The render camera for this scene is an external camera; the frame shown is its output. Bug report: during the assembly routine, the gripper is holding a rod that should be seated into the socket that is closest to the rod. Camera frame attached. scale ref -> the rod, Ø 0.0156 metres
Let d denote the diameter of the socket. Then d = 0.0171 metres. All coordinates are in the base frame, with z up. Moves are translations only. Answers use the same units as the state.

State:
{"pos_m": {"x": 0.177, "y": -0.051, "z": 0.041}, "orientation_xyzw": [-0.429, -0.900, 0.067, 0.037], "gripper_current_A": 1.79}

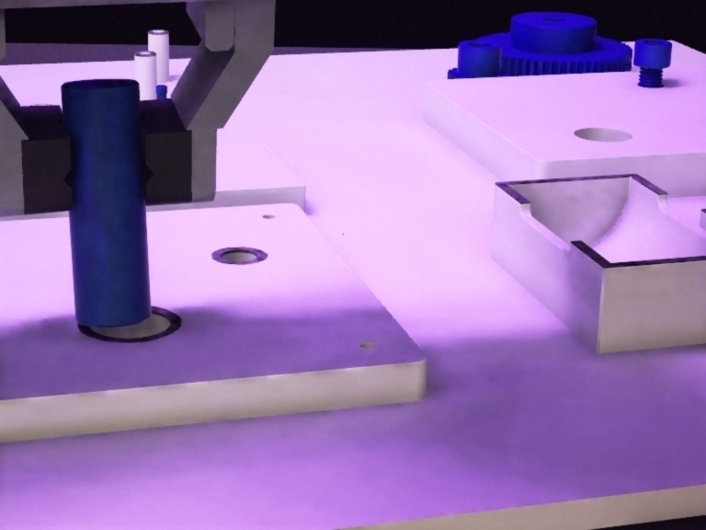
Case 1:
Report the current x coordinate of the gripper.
0.177

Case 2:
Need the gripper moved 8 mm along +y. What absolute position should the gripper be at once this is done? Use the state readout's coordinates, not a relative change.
{"x": 0.177, "y": -0.043, "z": 0.041}

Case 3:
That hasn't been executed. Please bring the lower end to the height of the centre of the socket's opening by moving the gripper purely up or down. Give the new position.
{"x": 0.177, "y": -0.051, "z": 0.038}

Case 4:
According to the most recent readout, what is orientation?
[-0.429, -0.900, 0.067, 0.037]
